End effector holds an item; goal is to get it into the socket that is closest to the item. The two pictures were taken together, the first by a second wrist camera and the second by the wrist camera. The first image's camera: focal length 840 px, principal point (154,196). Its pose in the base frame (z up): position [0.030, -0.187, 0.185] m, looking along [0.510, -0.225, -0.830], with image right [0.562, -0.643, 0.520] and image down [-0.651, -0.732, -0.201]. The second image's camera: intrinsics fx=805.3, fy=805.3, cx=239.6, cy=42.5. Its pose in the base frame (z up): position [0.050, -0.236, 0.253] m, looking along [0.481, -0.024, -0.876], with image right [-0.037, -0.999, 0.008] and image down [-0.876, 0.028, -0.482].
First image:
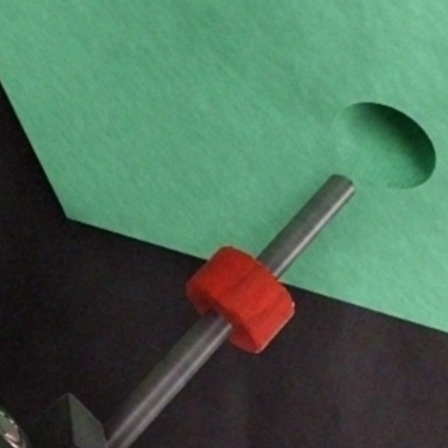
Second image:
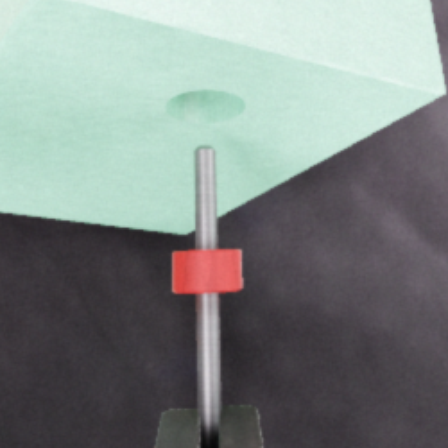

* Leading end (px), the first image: (346,181)
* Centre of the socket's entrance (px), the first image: (382,146)
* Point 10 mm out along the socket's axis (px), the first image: (353,189)
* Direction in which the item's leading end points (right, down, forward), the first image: [0.68, -0.68, 0.29]
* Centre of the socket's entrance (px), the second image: (205,107)
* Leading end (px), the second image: (204,146)
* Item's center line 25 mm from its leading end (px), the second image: (207,270)
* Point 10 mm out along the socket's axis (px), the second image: (206,152)
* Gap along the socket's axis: 0.008 m
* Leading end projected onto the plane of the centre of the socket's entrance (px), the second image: (204,112)
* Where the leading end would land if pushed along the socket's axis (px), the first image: (368,149)
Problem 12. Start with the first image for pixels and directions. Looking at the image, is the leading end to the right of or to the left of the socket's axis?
Left
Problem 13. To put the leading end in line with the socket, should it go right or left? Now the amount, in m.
0.002 m right
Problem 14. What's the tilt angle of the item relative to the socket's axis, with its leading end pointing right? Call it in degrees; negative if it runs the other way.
+7
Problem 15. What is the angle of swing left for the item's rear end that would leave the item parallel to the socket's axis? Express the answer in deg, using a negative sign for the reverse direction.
-7
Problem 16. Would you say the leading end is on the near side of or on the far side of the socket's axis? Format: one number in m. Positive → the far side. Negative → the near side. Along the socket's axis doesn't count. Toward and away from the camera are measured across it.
+0.002
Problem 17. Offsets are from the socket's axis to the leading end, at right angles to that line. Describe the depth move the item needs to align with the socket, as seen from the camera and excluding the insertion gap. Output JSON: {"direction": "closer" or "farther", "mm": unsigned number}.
{"direction": "closer", "mm": 2}
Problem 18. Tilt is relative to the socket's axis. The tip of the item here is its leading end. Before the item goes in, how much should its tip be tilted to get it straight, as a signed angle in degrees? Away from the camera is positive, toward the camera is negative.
+13°
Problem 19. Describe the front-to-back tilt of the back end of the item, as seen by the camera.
Leaning away from the camera
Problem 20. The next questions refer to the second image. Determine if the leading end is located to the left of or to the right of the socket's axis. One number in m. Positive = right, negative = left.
0.000
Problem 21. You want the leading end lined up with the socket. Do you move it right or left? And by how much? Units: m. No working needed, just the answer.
0.000 m
